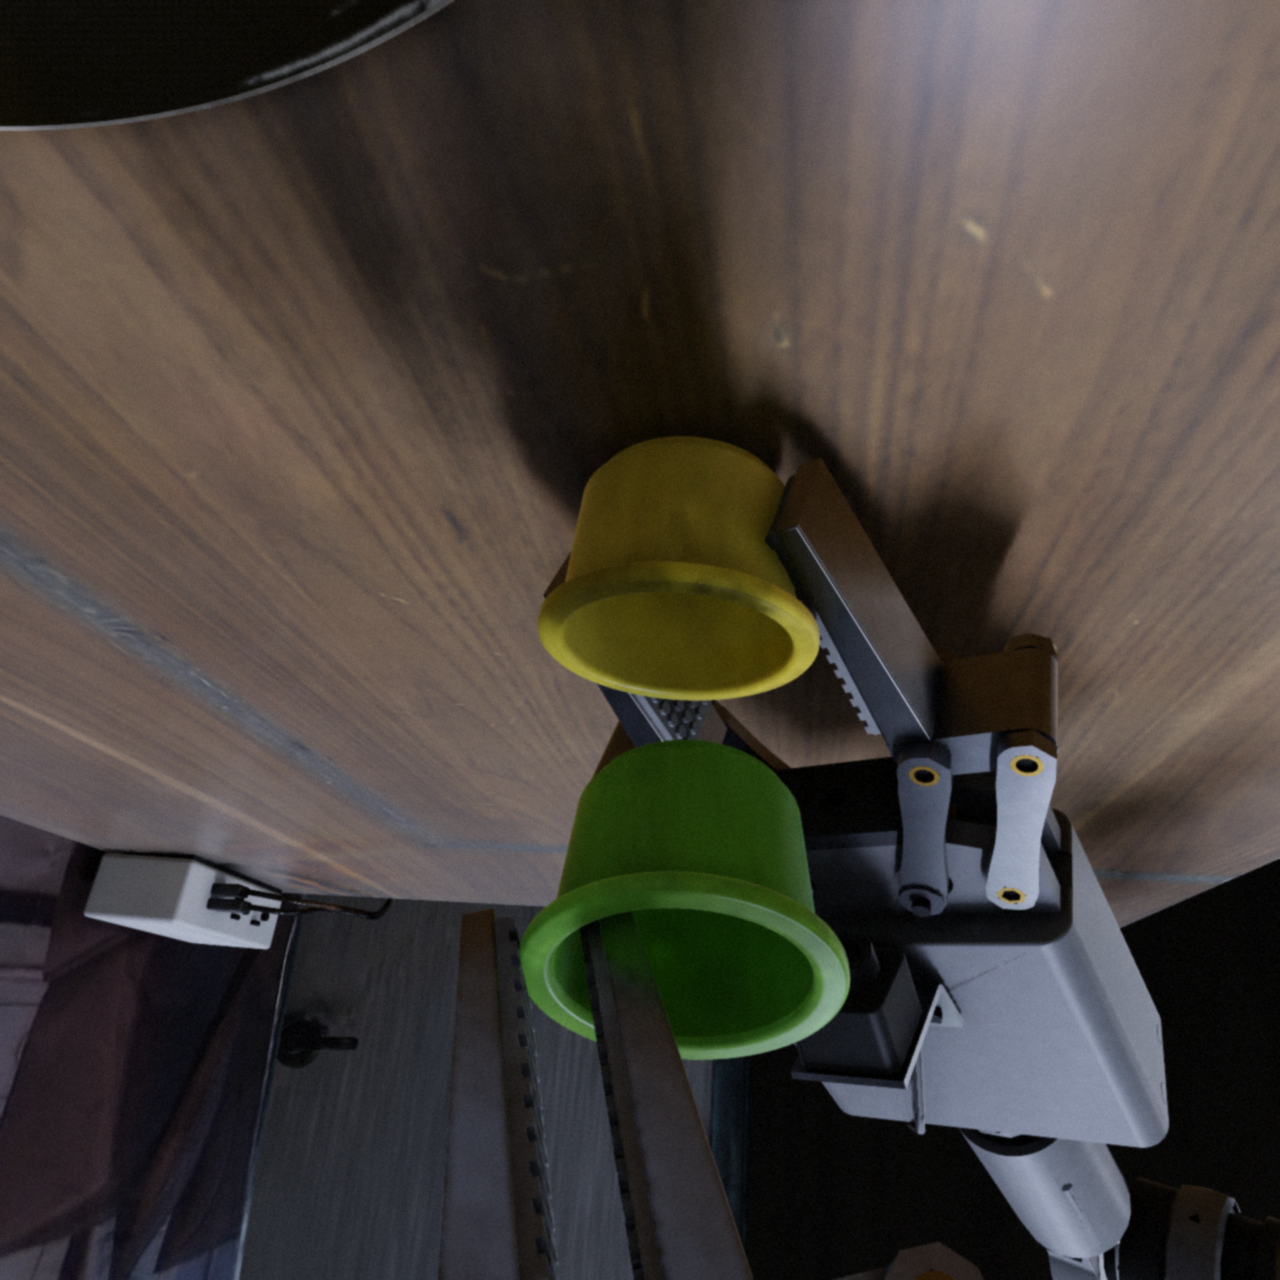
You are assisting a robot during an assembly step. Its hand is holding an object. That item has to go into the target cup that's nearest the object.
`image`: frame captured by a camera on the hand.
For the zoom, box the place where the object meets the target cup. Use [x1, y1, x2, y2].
[390, 420, 1020, 1050]
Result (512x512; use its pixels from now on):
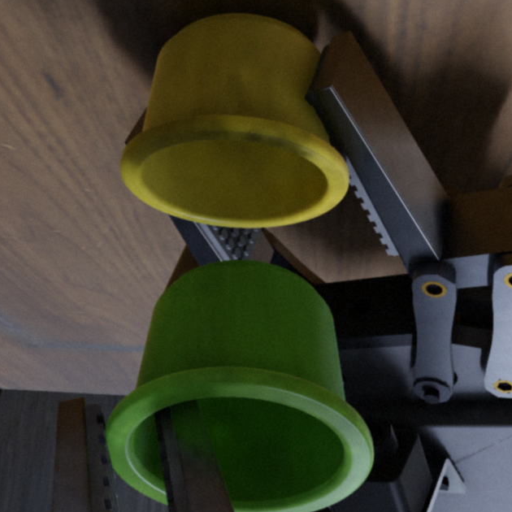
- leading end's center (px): [242, 314]
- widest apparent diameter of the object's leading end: 164 px
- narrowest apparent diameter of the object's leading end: 104 px
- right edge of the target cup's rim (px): [327, 190]
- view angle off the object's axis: 51.3°
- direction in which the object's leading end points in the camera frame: [0.07, -0.65, 0.75]
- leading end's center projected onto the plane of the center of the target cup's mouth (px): [248, 186]
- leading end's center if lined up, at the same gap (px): [225, 313]
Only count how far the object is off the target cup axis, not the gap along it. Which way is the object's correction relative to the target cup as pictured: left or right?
Left
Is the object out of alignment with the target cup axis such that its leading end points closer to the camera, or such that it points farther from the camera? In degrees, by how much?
farther, 23.6°
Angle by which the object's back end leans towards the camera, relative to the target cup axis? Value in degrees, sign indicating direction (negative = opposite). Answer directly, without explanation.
23.6
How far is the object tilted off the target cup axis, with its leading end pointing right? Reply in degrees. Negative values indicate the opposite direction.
-0.1
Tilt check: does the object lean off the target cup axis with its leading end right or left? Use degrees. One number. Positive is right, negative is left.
-0.1
